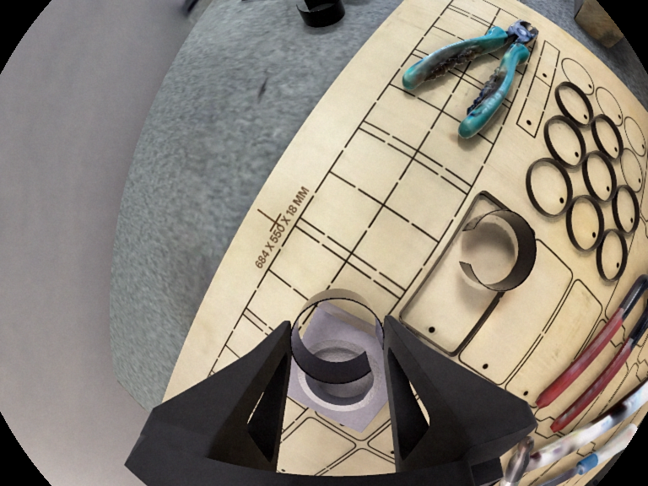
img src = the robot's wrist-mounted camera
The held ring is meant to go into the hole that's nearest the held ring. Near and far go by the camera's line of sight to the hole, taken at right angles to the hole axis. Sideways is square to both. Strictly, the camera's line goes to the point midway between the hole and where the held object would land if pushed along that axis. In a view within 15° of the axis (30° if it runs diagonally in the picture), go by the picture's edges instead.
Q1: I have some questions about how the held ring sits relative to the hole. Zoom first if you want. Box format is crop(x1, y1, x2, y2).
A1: crop(160, 166, 480, 486)
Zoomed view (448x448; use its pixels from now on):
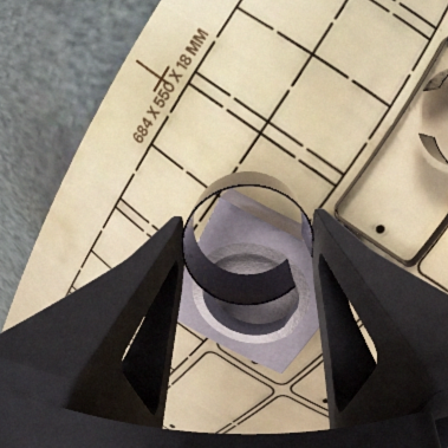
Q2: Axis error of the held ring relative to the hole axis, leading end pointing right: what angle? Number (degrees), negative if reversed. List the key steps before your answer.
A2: Leading end at [247, 226]
20 mm back along its center line: [247, 245]
If it were straight, that would be at [234, 245]
The difference has a component of 11.9 px right
At about 3.0 px/mm, that's 11.9 / 3.0 = 4.0 mm
Its back end leans asin(4.0 / 20) = 12° that way, so its leading end points left
So: -12
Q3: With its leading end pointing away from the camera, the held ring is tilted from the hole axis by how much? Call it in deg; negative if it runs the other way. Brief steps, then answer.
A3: Leading end at [247, 226]
20 mm back along its center line: [247, 245]
If it were straight, that would be at [234, 245]
The difference has a component of 4.8 px toward the camera
At about 2.68 px/mm, that's 4.8 / 2.68 = 1.8 mm
Its back end leans asin(1.8 / 20) = 5° that way, so its leading end points away from the camera
So: 5
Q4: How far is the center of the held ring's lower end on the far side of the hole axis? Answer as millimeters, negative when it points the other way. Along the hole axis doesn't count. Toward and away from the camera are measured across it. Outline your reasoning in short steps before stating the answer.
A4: Leading end at [247, 226], hole at [249, 297]
Gap along the axis ≈ 18.4 mm
Pushed straight in, it lands at [256, 212]
Its miss has a component of 79.3 px toward the camera
Scale that way ≈ 1.95 px/mm
Offset = 79.3 / 1.95 = 40.7 mm
So: -40.7
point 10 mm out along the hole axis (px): [244, 307]
